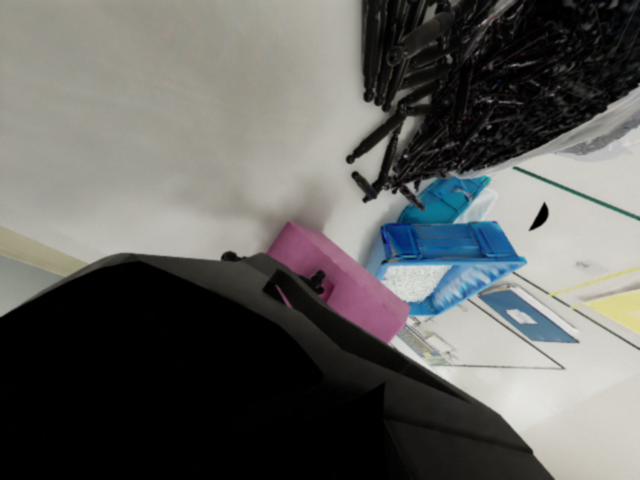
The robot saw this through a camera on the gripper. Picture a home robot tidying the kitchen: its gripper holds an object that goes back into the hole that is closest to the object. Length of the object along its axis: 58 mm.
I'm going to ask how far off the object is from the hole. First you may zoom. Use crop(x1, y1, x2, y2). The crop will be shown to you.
crop(160, 210, 330, 380)
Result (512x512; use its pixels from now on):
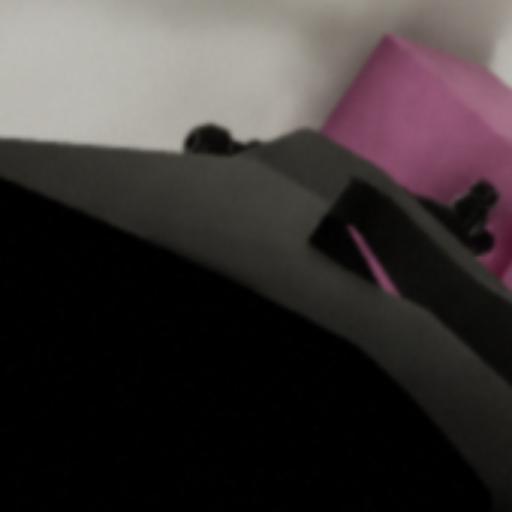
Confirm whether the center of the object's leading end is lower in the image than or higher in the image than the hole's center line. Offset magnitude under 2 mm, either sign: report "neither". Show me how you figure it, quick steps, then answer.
Leading end at [484, 243], hole at [483, 263]
Gap along the axis ≈ 2.1 mm
Pushed straight in, it lands at [489, 241]
Its miss has a component of 19.2 px up in the image
Scale that way ≈ 5.47 px/mm
Offset = 19.2 / 5.47 = 3.5 mm
Answer: Higher
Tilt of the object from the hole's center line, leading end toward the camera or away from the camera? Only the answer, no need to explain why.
Toward
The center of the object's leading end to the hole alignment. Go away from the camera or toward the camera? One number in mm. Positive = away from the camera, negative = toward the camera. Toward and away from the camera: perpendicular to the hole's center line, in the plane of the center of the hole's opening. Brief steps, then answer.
Leading end at [484, 243], hole at [483, 263]
Gap along the axis ≈ 2.1 mm
Pushed straight in, it lands at [489, 241]
Its miss has a component of 11.0 px toward the camera
Scale that way ≈ 4.74 px/mm
Offset = 11.0 / 4.74 = 2.3 mm
Answer: 2.3
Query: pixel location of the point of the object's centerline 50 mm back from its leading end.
[248, 161]
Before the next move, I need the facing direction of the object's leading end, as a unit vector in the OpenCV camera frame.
[0.62, 0.38, 0.68]
